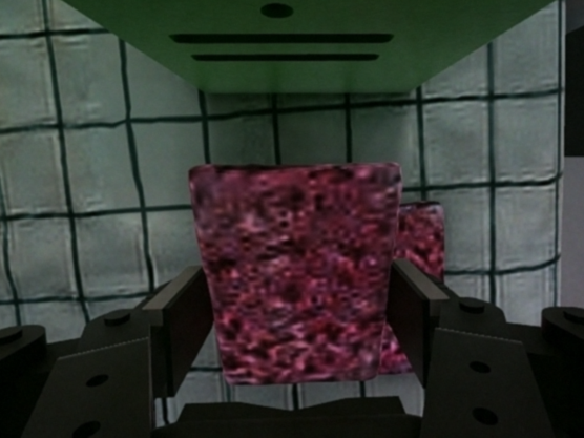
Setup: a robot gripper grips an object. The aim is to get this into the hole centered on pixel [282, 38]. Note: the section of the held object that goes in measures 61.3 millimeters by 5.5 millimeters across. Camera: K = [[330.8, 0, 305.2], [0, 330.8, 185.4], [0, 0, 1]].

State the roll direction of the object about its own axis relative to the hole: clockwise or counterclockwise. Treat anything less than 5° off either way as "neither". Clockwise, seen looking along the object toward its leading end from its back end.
neither
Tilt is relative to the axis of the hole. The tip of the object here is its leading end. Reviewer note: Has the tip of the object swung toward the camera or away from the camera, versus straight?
The tip has swung 21° toward the camera.
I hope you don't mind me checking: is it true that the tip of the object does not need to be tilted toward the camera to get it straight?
Yes
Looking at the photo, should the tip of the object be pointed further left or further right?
It should be pointed further right.
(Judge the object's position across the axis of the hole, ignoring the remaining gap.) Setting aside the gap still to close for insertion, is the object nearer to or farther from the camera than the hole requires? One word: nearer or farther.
nearer
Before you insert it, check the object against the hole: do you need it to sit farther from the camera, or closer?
Farther
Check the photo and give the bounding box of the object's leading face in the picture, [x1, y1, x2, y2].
[189, 158, 401, 168]
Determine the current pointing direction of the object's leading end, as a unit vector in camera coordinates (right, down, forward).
[-0.01, -0.90, -0.44]
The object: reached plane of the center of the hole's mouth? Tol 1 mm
No
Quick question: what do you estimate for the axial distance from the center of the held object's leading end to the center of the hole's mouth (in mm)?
35.7 mm
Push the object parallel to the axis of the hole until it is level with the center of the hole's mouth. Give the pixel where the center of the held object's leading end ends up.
(293, 31)
